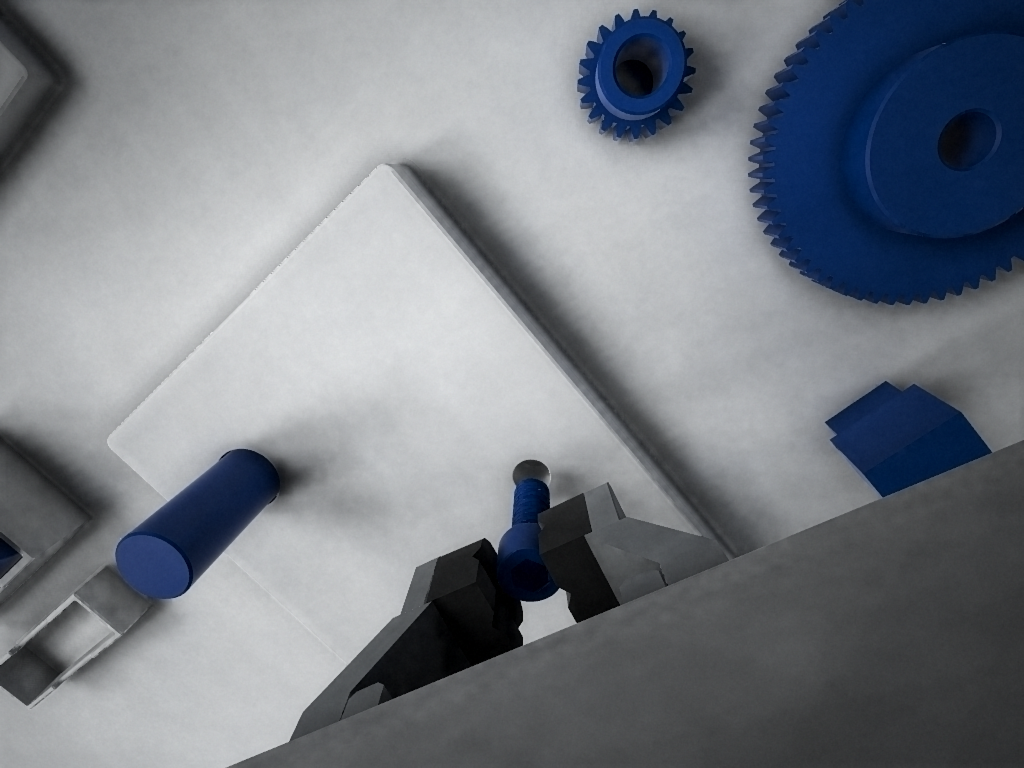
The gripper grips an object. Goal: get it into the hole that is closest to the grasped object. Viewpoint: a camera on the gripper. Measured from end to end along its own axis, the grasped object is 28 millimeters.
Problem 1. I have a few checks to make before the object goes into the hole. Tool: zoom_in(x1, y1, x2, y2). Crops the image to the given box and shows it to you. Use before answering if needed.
zoom_in(430, 410, 620, 600)
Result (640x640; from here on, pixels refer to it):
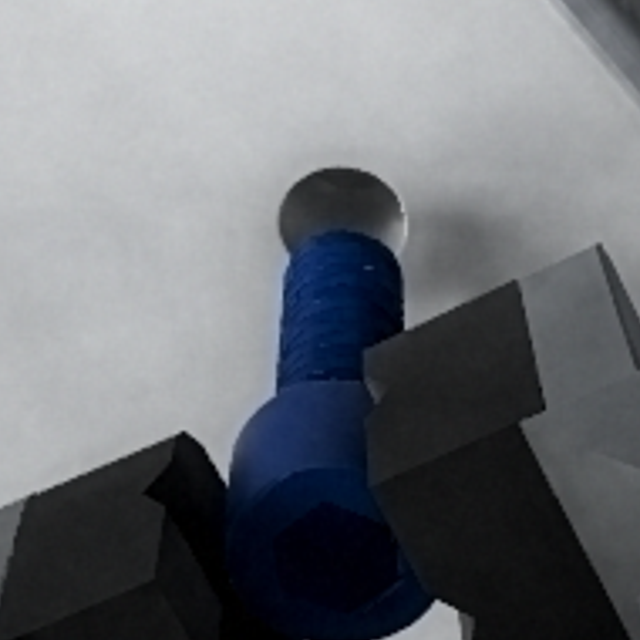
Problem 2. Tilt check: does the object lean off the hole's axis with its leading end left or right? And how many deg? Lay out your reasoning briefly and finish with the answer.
Leading end at (343, 276)
20 mm back along its center line: (338, 463)
If it were straight, that would be at (321, 451)
The difference has a component of 18.5 px right
At about 17.05 px/mm, that's 18.5 / 17.05 = 1.1 mm
Its back end leans asin(1.1 / 20) = 3° that way, so its leading end points left
Final answer: 3 degrees left
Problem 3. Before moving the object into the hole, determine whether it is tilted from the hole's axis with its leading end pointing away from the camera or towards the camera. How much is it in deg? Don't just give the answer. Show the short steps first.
Leading end at (343, 276)
20 mm back along its center line: (338, 463)
If it were straight, that would be at (321, 451)
The difference has a component of 9.5 px away from the camera
At about 14.32 px/mm, that's 9.5 / 14.32 = 0.7 mm
Its back end leans asin(0.7 / 20) = 2° that way, so its leading end points towards the camera
Final answer: 2 degrees towards
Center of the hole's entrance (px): (342, 225)
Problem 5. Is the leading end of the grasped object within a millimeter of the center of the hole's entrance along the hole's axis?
No
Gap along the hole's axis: 7.0 mm
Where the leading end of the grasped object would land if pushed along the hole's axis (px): (350, 225)
